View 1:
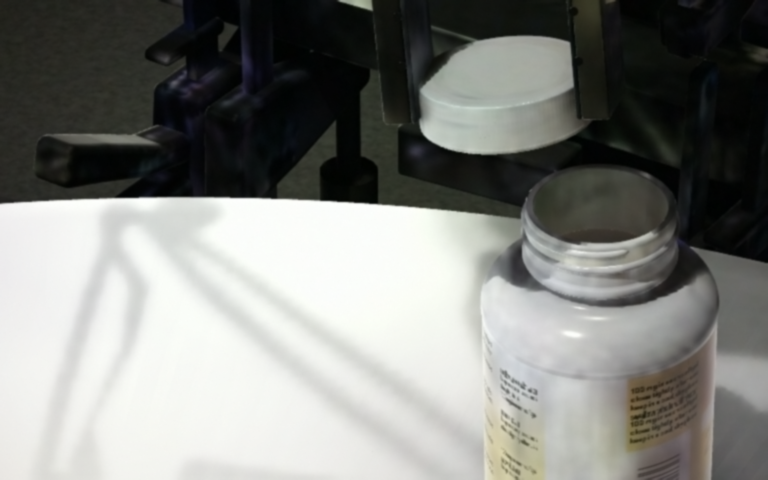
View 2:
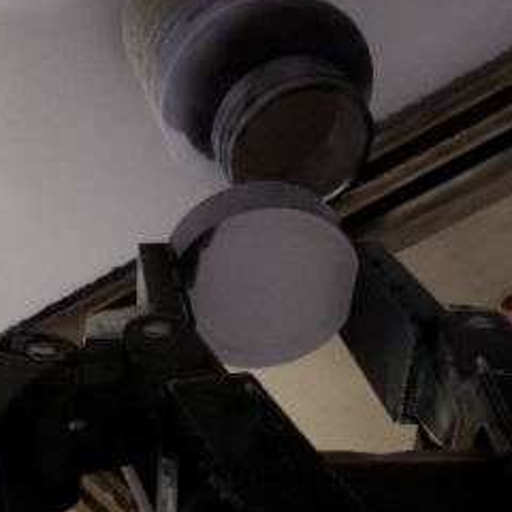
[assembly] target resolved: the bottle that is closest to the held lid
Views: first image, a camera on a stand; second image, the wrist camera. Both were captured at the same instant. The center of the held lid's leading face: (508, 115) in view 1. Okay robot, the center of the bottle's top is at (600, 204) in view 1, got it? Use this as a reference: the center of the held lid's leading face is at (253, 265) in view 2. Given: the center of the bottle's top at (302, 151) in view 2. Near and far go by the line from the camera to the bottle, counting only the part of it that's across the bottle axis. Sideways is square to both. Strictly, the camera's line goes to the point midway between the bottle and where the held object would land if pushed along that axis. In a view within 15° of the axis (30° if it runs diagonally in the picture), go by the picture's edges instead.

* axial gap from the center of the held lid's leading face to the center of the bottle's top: 28 mm
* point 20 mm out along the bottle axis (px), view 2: (334, 197)
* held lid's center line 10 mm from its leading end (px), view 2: (262, 290)

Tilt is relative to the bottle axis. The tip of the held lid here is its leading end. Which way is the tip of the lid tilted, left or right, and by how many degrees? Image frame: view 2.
Right, 2 degrees

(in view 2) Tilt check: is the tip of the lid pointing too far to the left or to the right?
right
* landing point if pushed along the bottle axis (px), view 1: (510, 221)
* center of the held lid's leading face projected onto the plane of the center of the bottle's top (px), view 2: (218, 194)
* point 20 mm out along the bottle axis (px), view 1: (601, 131)
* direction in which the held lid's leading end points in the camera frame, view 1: [0.12, 0.89, 0.45]

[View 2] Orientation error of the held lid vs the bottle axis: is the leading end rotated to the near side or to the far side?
far side

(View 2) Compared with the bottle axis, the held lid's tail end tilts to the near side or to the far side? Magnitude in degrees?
9° to the near side

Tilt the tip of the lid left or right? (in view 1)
Left
